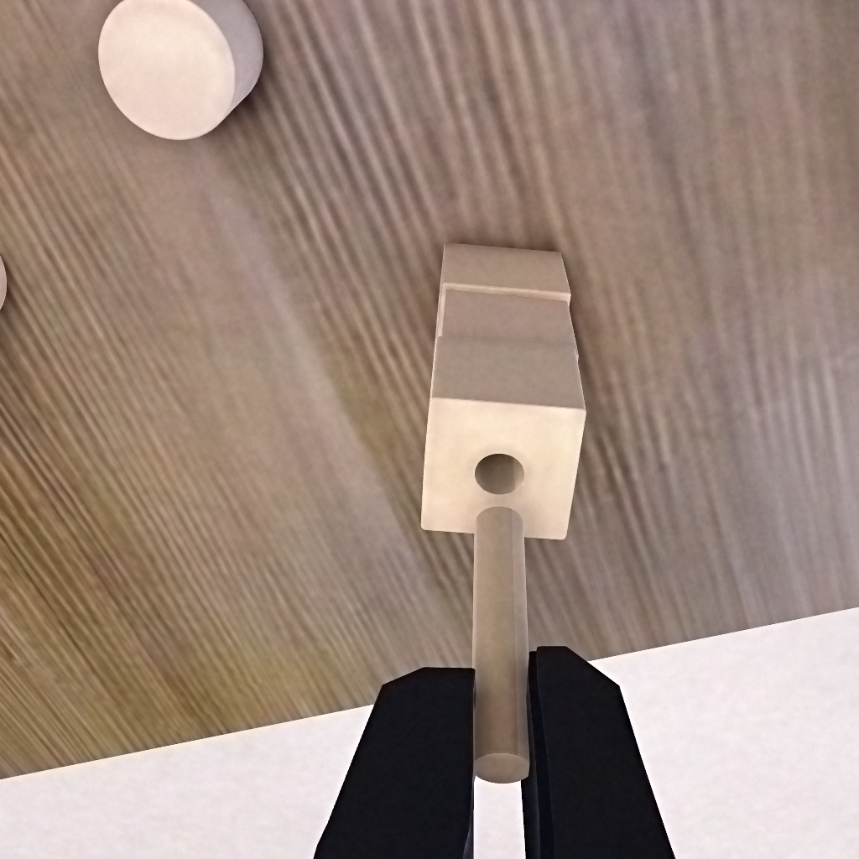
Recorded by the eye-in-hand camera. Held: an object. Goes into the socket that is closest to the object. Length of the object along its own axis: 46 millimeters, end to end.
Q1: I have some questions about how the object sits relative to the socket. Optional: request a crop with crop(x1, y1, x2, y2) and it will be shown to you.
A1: crop(350, 400, 640, 690)
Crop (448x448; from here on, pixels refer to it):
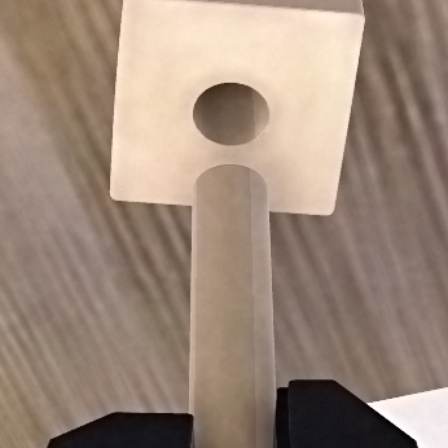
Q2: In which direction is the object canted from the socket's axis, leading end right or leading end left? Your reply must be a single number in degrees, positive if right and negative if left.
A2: 1
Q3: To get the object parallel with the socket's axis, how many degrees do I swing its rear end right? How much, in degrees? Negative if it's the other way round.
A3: 1
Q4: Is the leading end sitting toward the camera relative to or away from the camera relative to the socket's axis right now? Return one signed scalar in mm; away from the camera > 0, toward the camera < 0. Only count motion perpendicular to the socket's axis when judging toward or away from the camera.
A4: -0.3
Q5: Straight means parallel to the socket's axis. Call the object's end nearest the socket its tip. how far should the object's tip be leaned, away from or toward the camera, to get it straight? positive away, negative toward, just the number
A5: +10°
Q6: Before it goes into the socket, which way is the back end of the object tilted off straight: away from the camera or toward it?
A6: The back end is tilted 10° away from the camera.
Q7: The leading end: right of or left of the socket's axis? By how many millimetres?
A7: Left, 0.4 mm
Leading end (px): (230, 188)
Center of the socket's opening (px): (231, 115)
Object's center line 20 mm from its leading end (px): (231, 330)
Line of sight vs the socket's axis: 34°
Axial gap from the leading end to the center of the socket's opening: 15.2 mm
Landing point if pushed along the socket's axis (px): (227, 113)
